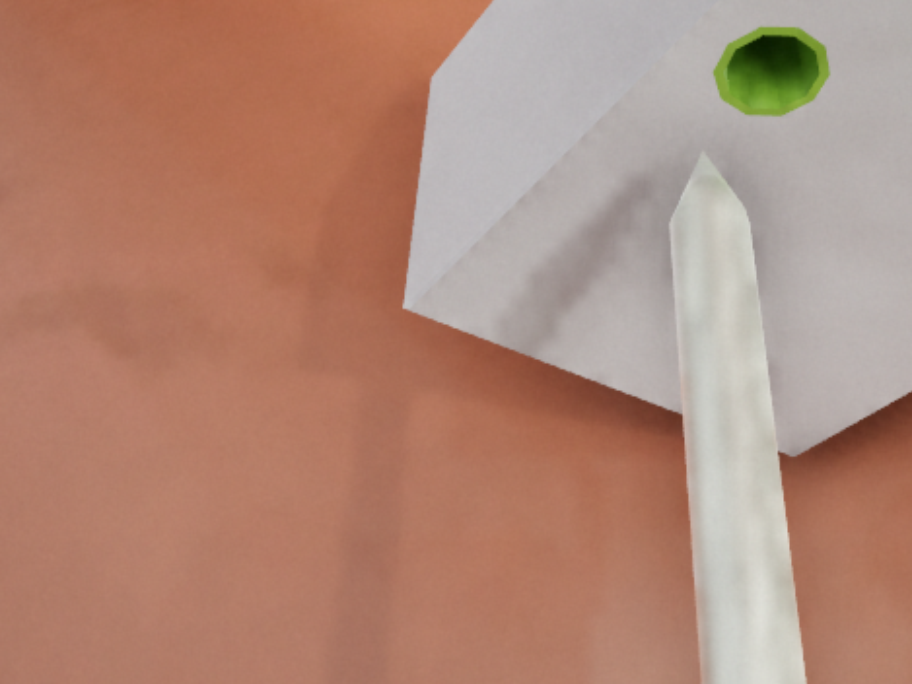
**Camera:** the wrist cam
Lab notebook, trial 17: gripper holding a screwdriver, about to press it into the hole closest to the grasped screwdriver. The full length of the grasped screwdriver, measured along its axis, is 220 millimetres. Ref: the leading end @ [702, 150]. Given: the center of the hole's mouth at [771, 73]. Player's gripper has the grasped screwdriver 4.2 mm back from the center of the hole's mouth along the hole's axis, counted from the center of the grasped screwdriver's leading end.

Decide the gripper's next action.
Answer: Move the screwdriver 4.8 mm right and 1.8 mm closer to the camera. Then guide it straight in.
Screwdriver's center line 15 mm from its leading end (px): [721, 349]
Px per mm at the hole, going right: 15.9
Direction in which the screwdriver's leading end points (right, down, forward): [-0.08, -0.84, 0.54]
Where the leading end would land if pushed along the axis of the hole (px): [699, 103]
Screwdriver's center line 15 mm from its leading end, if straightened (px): [718, 348]
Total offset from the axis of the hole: 5.1 mm
